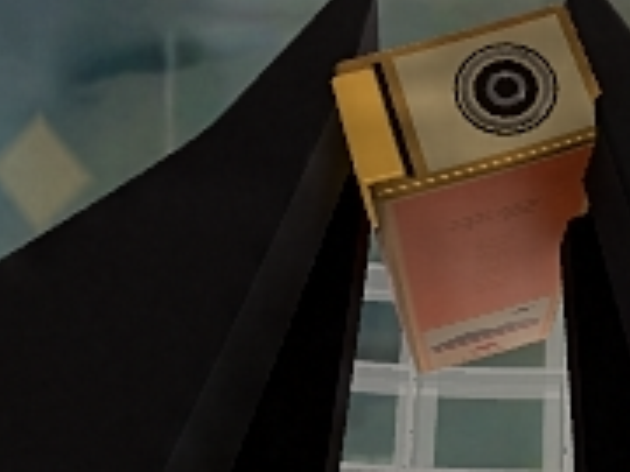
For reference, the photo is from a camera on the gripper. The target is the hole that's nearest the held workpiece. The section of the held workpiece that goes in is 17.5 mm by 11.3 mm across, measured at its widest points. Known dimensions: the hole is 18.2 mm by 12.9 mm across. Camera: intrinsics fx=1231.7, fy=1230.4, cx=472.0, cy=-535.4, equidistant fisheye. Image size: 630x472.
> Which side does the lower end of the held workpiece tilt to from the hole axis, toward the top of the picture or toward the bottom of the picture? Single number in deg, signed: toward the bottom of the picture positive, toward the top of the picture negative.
-1
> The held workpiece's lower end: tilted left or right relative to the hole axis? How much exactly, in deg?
left, 1 deg
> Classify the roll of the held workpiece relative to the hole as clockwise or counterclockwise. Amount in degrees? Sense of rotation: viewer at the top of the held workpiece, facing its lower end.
counterclockwise, 19 deg
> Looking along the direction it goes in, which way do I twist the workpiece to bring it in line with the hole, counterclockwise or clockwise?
Twist it 19° clockwise.
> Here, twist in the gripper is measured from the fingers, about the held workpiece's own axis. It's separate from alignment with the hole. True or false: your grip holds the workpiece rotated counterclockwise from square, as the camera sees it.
True
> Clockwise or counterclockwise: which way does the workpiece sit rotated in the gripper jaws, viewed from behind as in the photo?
Counterclockwise
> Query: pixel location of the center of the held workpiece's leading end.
[471, 318]
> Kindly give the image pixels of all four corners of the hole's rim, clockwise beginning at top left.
[422, 273], [564, 275], [565, 367], [418, 366]
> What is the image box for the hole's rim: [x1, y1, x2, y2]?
[418, 273, 565, 367]
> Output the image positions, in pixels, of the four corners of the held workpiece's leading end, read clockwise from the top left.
[392, 297], [523, 261], [551, 337], [417, 375]
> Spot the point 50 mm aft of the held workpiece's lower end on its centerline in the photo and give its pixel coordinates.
[472, 216]
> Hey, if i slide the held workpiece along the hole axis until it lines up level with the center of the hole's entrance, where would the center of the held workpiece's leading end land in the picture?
[471, 319]
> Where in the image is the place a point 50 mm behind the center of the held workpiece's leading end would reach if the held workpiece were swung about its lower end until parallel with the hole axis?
[462, 205]
